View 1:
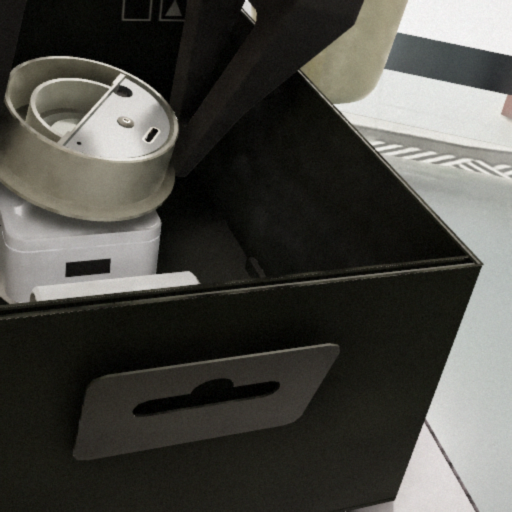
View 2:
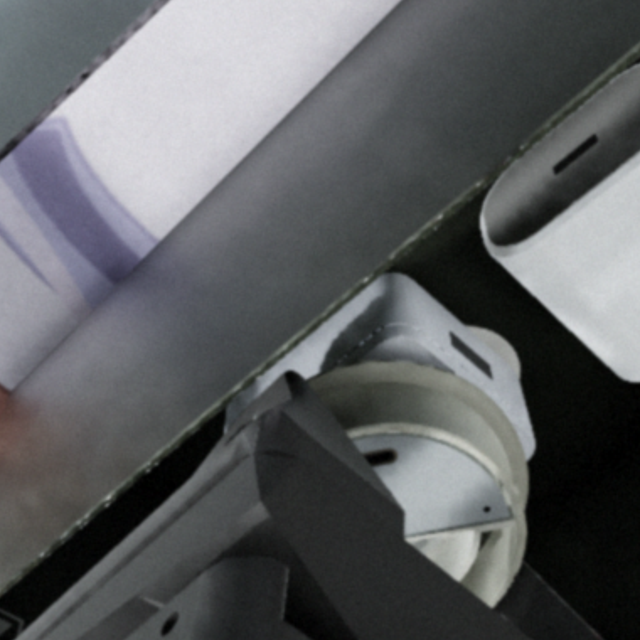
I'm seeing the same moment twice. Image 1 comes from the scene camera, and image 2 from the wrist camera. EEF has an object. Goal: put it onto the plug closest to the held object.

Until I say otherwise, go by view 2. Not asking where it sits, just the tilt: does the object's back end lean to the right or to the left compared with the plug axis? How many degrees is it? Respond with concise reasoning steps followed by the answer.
Leading end at (381, 490)
10 mm back along its center line: (384, 518)
If it were straight, that would be at (384, 527)
The difference has a component of 1.4 px to the right
At about 5.31 px/mm, that's 1.4 / 5.31 = 0.3 mm
Its back end leans asin(0.3 / 10) = 2° that way, so its leading end points to the left
Answer: 2° right

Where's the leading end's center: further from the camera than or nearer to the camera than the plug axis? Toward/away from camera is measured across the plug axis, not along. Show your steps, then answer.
View 2: leading end at (381, 490), plug at (376, 465)
View 1: leading end at (79, 158), plug at (70, 184)
Let g be the gap along the axis, d the offset away from view 2's camera, and s the offset to the right in view 2
s ≈ 0.4 mm
In view 2 it looks 4.9 mm out along the axis: 0.69 g + 0.73 d = 4.9
In view 1 it looks 2.3 mm across the axis (right is positive): -0.89 d - 0.46 s = 2.3
Solving: g = 10.1 mm, d = -2.8 mm
Answer: nearer

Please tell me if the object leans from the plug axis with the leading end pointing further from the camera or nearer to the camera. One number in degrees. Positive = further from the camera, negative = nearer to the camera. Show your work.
Leading end at (381, 490)
10 mm back along its center line: (384, 518)
If it were straight, that would be at (384, 527)
The difference has a component of 7.8 px nearer to the camera
At about 3.65 px/mm, that's 7.8 / 3.65 = 2.1 mm
Its back end leans asin(2.1 / 10) = 12° that way, so its leading end points further from the camera
Answer: 12
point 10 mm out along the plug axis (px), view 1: (71, 155)
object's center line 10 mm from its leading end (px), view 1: (86, 131)
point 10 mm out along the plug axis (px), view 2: (379, 500)
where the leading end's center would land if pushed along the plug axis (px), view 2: (378, 455)
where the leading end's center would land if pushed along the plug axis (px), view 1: (77, 187)

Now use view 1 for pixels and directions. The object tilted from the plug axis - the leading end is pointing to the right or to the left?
left

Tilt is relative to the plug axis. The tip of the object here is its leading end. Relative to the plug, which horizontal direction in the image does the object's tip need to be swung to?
Right

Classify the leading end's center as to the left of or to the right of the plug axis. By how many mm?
2.3 mm right
